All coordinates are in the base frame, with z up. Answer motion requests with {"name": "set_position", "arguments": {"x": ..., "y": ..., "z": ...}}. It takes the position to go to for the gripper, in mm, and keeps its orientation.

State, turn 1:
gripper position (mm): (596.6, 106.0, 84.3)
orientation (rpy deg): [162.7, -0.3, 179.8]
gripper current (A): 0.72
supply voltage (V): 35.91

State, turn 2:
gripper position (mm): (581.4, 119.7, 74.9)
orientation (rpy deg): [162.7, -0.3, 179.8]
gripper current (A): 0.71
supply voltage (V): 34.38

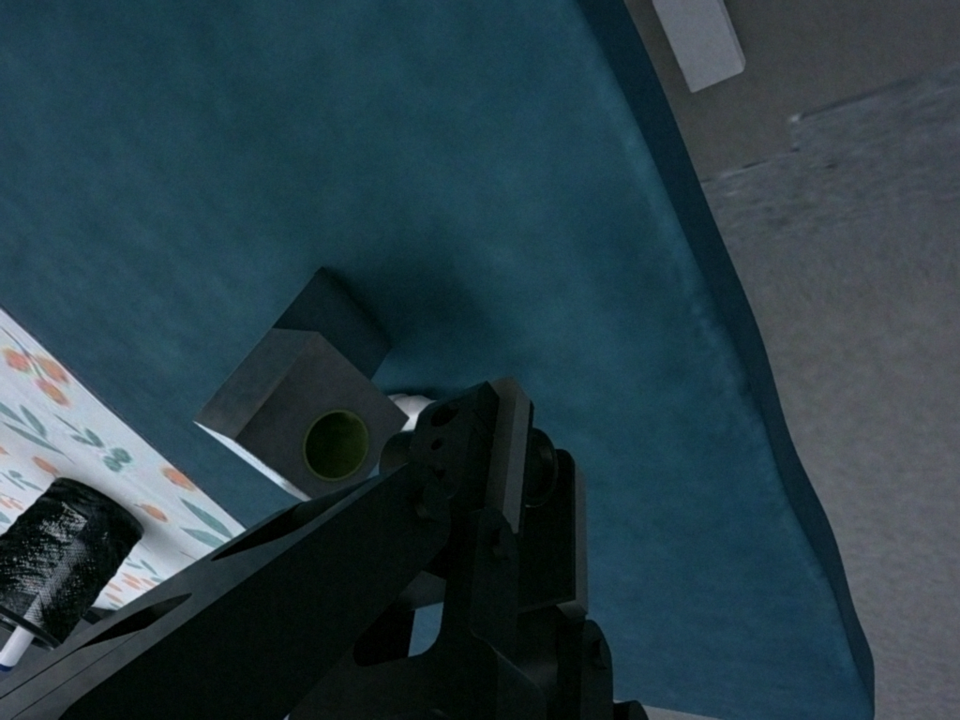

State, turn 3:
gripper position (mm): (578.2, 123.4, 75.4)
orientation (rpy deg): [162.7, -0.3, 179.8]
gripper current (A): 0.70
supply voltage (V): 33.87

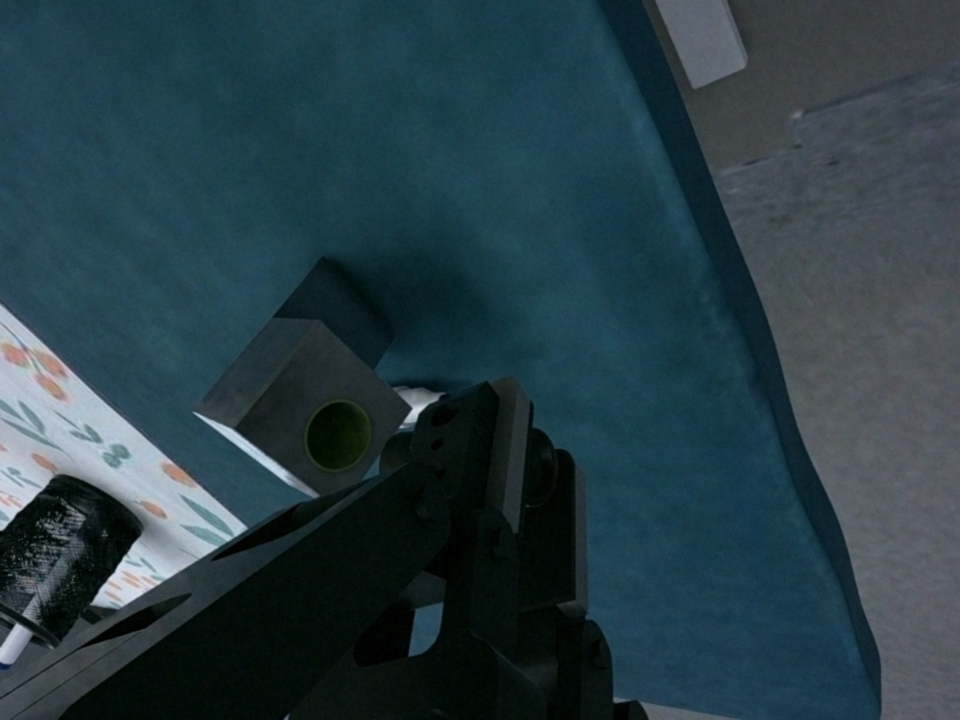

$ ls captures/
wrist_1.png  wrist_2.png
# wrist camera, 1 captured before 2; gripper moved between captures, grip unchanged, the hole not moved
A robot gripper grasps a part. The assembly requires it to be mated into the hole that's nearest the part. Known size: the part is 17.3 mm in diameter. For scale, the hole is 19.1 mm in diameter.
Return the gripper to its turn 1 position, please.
{"name": "set_position", "arguments": {"x": 596.6, "y": 106.0, "z": 84.3}}
